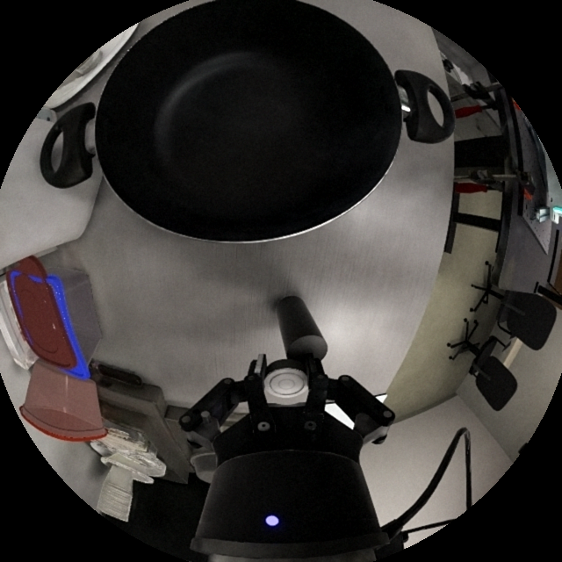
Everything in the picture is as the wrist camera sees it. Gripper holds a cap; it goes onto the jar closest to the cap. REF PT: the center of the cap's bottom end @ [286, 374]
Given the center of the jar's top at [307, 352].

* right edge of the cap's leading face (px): [307, 370]
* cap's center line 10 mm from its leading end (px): [286, 382]
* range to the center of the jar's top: 19.6 cm
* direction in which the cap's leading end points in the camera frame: [-0.01, -0.36, 0.93]
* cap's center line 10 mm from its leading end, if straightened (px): [287, 382]
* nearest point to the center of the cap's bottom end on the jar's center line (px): [310, 359]
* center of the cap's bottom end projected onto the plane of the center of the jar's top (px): [284, 367]
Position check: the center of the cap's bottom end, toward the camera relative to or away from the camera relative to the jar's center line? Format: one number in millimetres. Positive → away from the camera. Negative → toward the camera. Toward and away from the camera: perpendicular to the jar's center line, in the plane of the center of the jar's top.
10.2
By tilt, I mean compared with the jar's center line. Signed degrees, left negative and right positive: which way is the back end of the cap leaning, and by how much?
-7°
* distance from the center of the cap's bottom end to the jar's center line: 26.9 mm
